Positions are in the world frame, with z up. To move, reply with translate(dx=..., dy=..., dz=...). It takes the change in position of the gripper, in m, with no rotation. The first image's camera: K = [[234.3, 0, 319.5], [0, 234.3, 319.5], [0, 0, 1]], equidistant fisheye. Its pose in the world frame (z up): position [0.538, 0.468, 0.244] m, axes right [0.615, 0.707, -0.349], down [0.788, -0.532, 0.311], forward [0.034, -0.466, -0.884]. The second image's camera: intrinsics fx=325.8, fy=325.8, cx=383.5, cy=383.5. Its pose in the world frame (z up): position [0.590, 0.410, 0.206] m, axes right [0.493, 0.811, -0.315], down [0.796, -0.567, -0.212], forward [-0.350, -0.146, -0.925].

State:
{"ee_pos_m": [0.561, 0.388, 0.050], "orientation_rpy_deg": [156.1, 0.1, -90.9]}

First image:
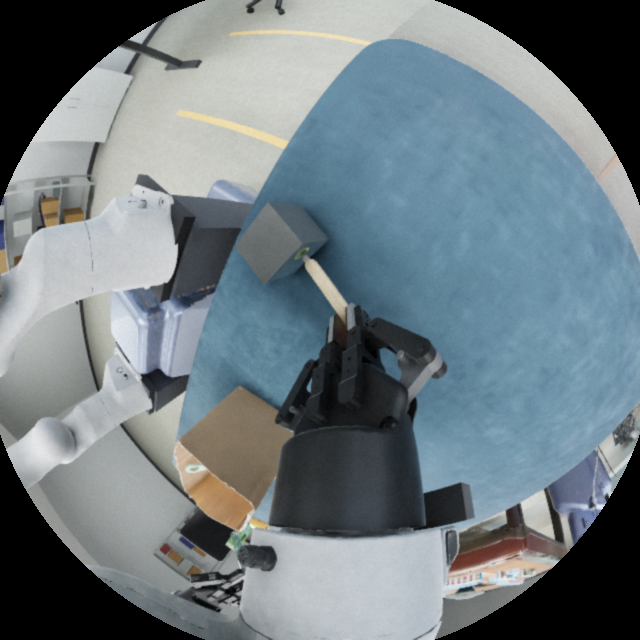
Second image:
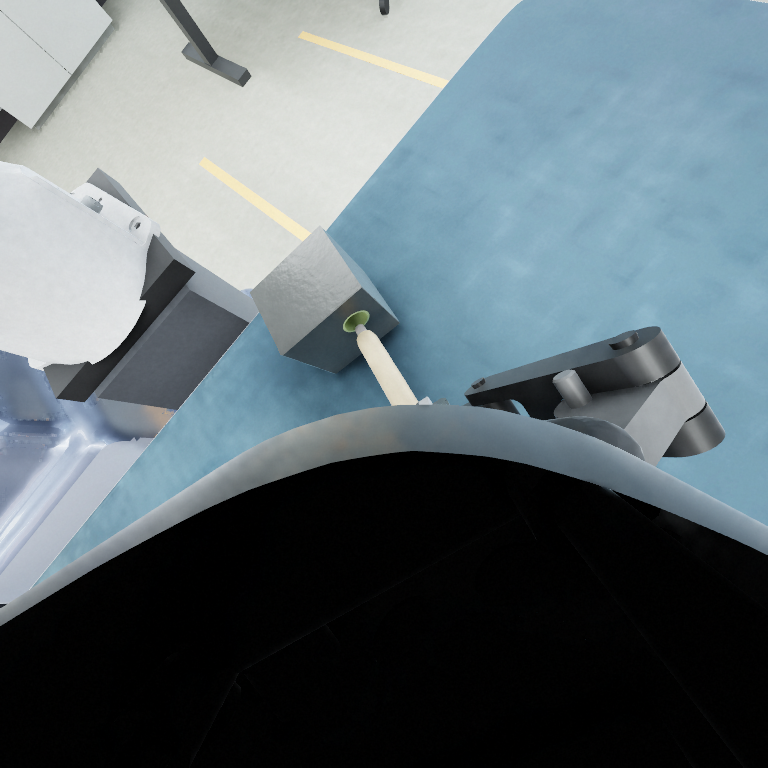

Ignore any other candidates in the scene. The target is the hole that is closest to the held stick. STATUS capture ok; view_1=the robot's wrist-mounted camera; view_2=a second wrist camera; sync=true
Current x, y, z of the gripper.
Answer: [0.561, 0.388, 0.050]
